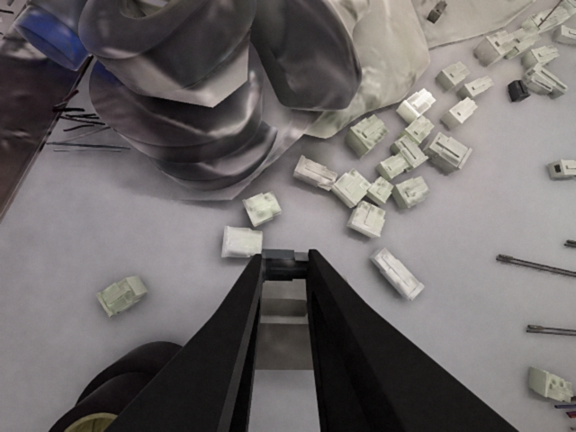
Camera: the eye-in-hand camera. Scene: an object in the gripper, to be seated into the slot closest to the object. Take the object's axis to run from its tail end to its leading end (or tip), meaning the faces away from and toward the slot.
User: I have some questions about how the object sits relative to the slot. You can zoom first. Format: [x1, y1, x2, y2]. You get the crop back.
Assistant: [240, 240, 350, 350]
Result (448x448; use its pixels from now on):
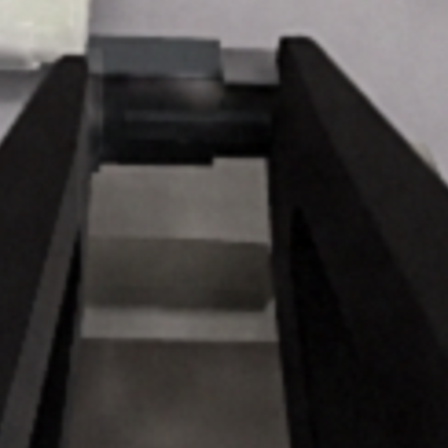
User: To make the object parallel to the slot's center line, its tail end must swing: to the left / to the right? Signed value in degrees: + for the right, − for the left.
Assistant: -1
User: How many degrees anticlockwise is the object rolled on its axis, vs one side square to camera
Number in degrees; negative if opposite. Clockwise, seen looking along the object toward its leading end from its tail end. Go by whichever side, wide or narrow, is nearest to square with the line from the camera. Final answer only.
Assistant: 5
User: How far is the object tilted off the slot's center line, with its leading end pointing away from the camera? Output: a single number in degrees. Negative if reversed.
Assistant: 7
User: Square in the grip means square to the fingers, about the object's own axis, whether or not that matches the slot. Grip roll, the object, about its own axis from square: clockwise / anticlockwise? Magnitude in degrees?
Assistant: 0°
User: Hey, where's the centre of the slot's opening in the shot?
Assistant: (171, 272)
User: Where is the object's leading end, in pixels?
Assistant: (178, 150)
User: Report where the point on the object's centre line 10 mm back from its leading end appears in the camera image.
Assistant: (185, 73)
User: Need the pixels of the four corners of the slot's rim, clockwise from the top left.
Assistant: (72, 235), (268, 240), (280, 312), (61, 308)
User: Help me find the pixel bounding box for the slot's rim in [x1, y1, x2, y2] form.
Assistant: [61, 235, 280, 312]
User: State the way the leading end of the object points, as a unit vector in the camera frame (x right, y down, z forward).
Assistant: [-0.08, 0.88, 0.47]
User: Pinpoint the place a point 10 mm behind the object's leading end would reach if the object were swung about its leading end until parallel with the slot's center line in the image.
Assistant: (184, 65)
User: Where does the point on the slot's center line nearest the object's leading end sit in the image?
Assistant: (179, 153)
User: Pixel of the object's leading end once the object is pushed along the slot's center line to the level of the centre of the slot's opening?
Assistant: (170, 269)
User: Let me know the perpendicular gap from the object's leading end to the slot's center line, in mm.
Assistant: 0 mm
